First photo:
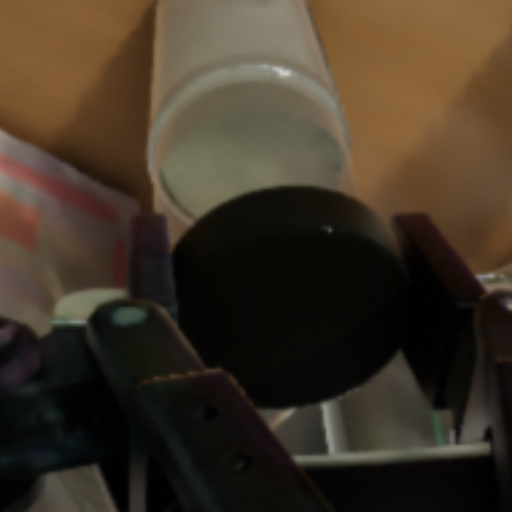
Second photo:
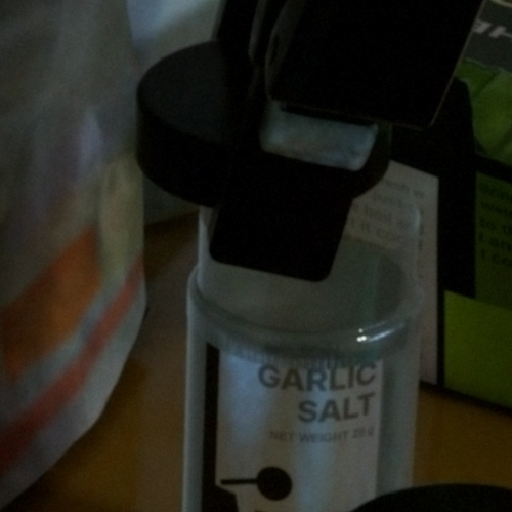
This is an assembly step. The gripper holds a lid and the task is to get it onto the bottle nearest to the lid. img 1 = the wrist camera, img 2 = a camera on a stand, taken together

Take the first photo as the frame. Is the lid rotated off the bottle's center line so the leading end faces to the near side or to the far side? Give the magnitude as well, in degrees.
0.4° to the near side

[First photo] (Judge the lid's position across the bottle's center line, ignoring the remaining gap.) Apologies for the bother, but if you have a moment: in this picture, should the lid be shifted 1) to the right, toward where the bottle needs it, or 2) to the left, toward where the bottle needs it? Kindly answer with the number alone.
2

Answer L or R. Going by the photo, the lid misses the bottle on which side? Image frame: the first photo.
R

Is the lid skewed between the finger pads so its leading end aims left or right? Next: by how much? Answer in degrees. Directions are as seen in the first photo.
0.9° right

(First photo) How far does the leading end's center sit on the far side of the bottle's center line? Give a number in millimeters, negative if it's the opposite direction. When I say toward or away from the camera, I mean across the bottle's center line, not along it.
+10.2

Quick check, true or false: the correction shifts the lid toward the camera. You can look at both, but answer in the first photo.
True
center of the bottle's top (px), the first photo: [251, 160]
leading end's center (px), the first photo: [283, 283]
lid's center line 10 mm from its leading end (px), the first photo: [290, 319]
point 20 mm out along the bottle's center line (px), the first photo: [258, 217]
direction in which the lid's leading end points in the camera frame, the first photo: [-0.01, -0.46, 0.89]
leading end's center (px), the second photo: [262, 154]
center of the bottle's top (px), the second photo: [306, 281]
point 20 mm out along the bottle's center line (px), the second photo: [311, 183]
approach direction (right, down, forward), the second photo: [-0.03, 0.86, 0.50]
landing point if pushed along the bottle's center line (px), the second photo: [256, 295]
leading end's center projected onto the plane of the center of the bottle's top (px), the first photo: [271, 197]

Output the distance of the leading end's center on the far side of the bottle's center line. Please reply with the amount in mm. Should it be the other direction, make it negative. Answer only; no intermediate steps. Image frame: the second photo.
-5.9
